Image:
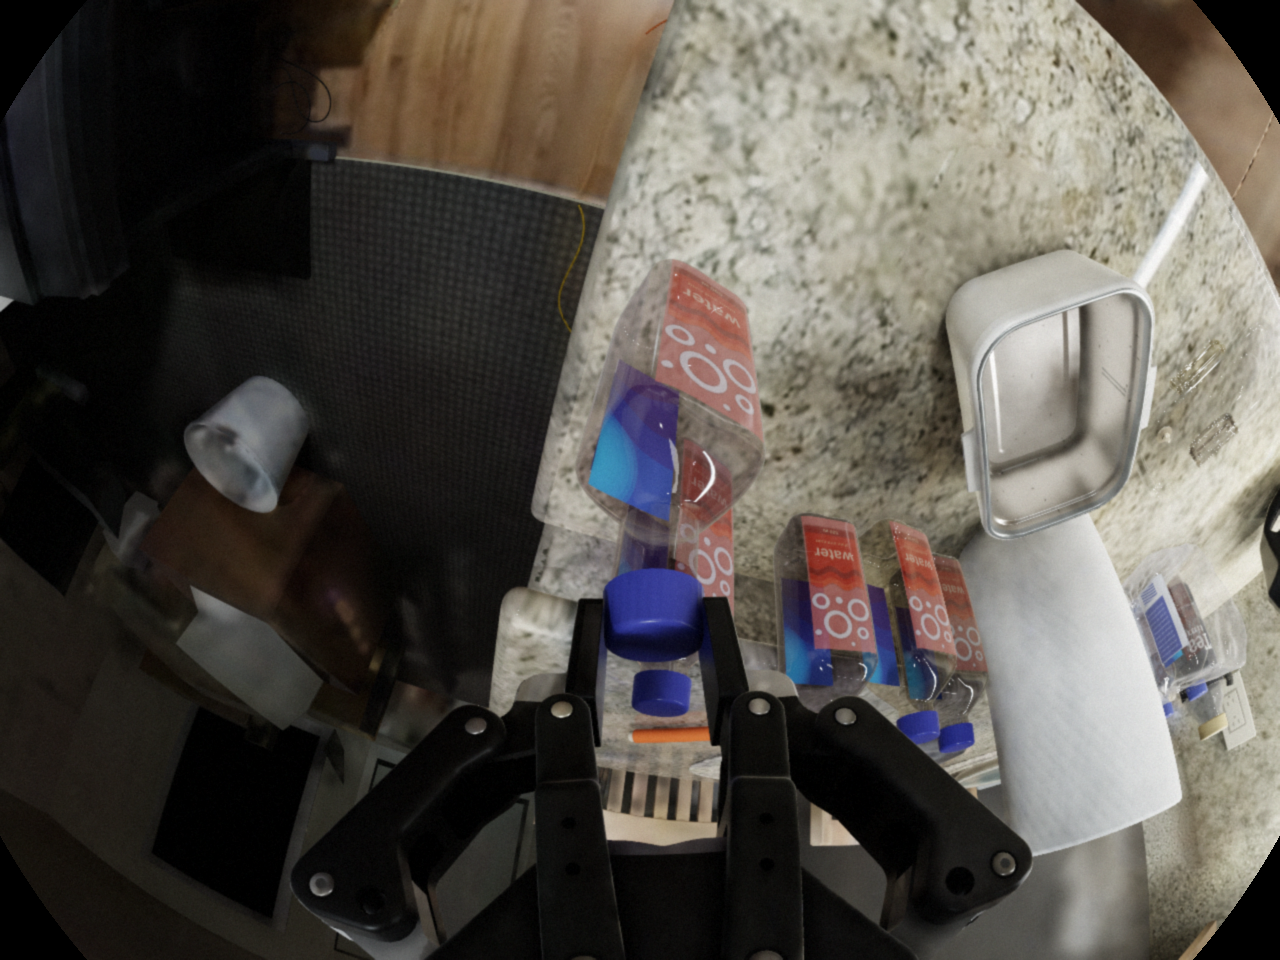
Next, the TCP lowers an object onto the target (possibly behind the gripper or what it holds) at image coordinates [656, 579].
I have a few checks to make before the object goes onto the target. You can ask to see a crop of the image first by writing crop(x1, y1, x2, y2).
crop(550, 520, 720, 690)
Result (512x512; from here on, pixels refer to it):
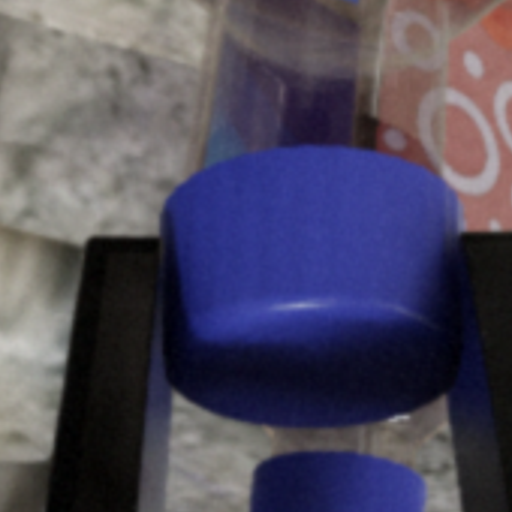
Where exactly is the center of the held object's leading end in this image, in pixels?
[312, 226]
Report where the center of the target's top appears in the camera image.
[319, 179]
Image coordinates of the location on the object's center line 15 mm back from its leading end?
[314, 360]
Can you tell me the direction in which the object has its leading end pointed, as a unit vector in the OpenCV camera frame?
[0.00, -0.74, 0.67]
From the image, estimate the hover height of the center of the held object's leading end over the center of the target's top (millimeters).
5.7 mm
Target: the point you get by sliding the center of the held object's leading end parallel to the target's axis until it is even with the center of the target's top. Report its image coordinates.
[317, 179]
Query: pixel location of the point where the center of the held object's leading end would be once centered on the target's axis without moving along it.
[314, 226]
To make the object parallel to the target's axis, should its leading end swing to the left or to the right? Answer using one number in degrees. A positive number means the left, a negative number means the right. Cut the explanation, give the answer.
-6.0
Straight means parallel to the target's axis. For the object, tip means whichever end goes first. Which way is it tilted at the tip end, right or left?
left
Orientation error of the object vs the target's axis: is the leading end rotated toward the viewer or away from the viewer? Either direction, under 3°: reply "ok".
ok
